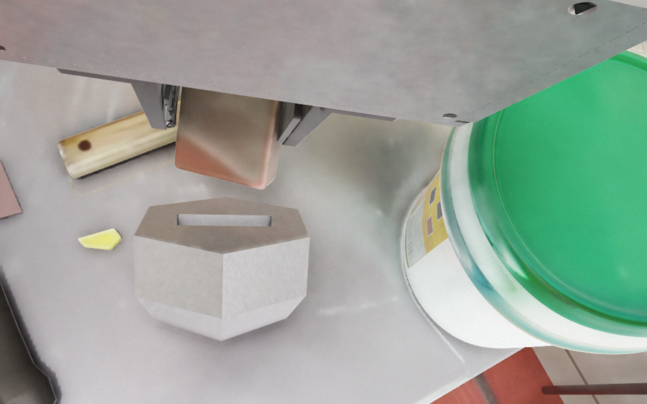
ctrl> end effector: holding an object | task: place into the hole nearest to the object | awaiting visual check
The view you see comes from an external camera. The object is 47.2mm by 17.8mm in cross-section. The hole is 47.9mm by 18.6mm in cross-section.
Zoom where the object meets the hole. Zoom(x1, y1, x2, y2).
zoom(140, 80, 320, 260)
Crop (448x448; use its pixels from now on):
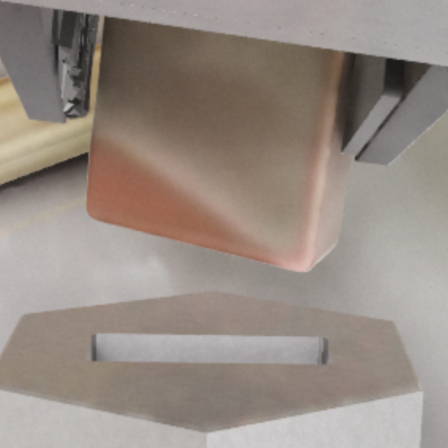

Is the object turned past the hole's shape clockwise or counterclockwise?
clockwise

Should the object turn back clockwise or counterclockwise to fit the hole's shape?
counterclockwise

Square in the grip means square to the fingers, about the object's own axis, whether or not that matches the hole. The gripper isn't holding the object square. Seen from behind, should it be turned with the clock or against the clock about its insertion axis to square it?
It should be turned against the clock.

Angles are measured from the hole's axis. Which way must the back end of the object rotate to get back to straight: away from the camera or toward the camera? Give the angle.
Away from the camera, 9°

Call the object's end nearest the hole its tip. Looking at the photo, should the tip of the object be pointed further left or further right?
It should be pointed further right.

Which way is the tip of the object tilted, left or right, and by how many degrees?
Left, 5 degrees

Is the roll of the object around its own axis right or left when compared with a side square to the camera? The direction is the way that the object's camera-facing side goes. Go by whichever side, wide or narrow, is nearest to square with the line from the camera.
Left

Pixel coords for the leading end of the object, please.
(210, 235)

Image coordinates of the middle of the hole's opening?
(211, 348)

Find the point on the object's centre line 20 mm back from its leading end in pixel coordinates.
(222, 138)

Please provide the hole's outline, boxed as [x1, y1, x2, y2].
[83, 333, 334, 364]

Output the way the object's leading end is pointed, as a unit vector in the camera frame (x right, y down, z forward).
[-0.18, 0.91, 0.38]

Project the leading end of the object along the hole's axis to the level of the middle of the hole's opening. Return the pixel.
(208, 349)

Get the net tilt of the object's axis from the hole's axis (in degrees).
10
